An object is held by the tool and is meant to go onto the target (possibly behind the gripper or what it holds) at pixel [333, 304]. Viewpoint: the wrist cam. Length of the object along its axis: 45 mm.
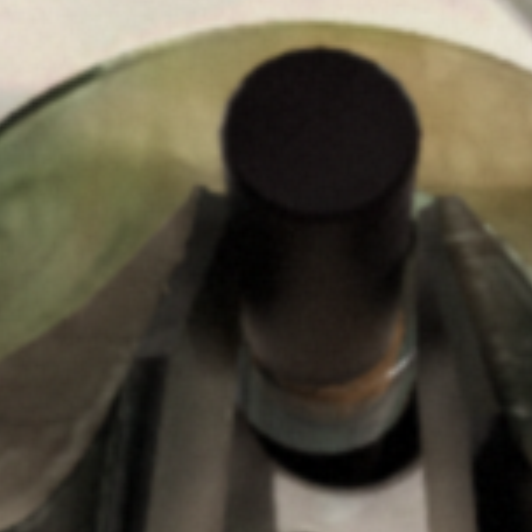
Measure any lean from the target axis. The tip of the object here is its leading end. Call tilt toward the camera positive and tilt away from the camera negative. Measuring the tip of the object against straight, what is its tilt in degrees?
-7°
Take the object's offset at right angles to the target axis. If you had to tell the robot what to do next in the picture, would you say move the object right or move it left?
I'd say move it right.
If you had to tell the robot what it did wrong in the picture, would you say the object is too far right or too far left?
I'd say it's too far left.
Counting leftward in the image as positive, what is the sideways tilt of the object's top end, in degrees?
4°
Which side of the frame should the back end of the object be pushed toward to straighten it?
Right
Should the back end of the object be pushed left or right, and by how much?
Right, 4°
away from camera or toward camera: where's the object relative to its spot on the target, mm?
toward camera, 5 mm
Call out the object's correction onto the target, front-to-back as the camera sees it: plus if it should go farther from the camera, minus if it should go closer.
+5 mm
